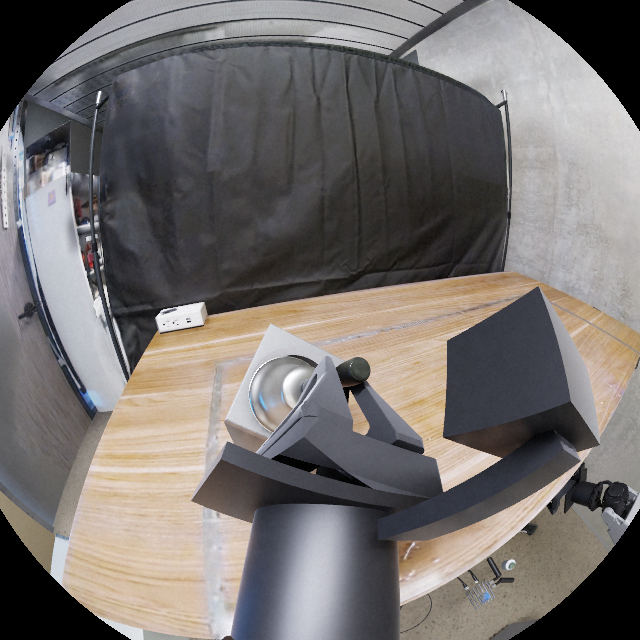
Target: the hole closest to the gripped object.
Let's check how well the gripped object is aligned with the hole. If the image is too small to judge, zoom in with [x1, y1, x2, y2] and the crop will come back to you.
[190, 290, 390, 490]
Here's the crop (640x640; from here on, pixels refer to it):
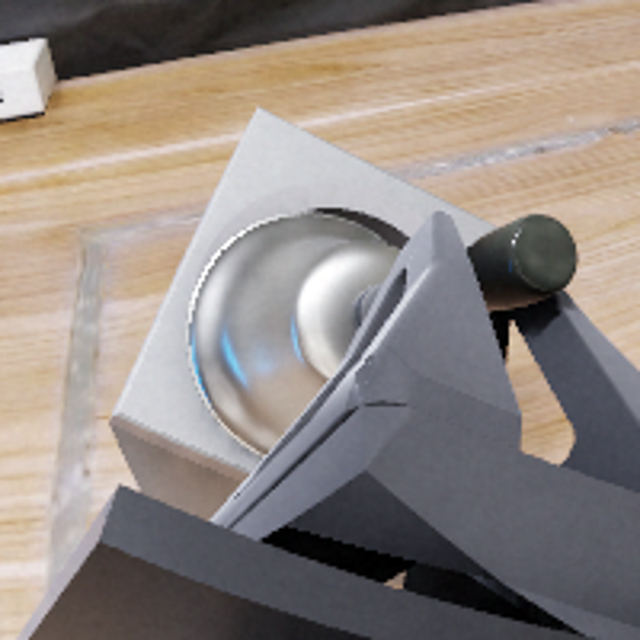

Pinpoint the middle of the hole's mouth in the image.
(344, 326)

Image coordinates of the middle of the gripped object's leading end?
(315, 339)

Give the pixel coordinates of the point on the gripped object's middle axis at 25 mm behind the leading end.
(342, 330)

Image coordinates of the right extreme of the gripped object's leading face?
(434, 351)

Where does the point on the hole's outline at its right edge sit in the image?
(458, 337)

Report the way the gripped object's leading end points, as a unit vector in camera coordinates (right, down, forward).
[-0.40, 0.38, 0.84]

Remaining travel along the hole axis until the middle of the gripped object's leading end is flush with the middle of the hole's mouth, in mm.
Unclear from this far: about 0 to 25 mm. A closer look would help.

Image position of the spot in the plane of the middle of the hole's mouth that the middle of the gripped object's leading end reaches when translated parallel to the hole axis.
(309, 343)

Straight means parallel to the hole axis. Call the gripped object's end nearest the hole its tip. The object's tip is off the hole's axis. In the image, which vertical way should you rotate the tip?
Down

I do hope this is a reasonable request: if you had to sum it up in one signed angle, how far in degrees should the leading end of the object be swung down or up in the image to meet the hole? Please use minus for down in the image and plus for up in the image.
-5°

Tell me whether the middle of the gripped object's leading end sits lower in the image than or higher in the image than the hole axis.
lower
